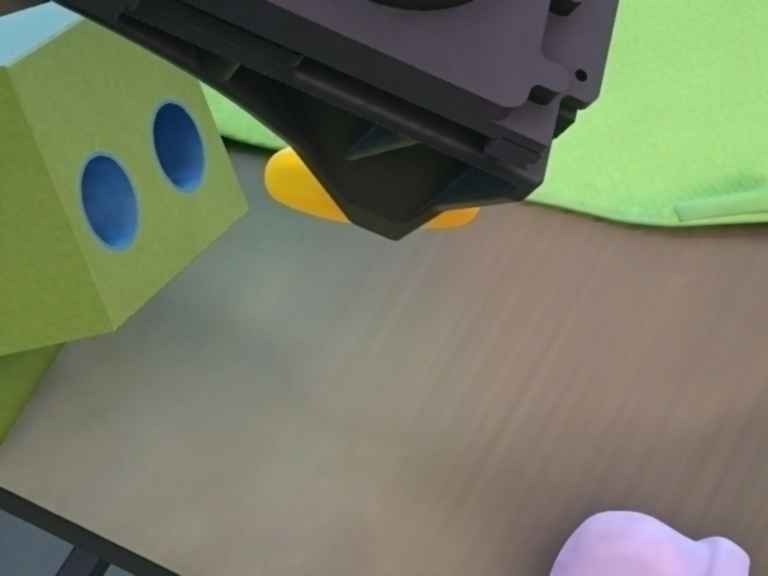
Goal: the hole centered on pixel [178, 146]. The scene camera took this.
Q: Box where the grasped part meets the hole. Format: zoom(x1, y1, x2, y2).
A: zoom(70, 50, 390, 370)
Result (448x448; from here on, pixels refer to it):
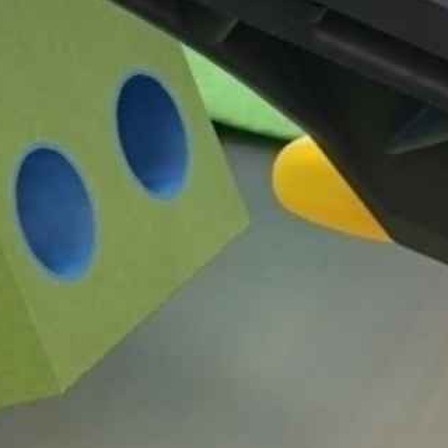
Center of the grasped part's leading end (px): (276, 174)
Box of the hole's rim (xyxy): [116, 74, 186, 195]
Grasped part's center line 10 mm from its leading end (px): (334, 178)
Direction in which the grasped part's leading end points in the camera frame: [-0.93, -0.08, 0.35]
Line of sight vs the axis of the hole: 58°

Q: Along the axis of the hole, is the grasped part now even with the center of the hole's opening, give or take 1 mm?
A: No
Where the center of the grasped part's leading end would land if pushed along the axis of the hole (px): (186, 196)

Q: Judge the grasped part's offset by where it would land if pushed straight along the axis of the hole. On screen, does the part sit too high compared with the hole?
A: No

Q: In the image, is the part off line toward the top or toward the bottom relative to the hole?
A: Toward the bottom

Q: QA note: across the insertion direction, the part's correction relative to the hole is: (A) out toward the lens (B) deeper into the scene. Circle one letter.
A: A

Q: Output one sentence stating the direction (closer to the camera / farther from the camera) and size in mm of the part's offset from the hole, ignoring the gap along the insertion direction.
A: The part is 5 mm farther from the camera.

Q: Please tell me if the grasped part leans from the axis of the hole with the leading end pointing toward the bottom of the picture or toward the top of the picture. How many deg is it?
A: Up, 16°
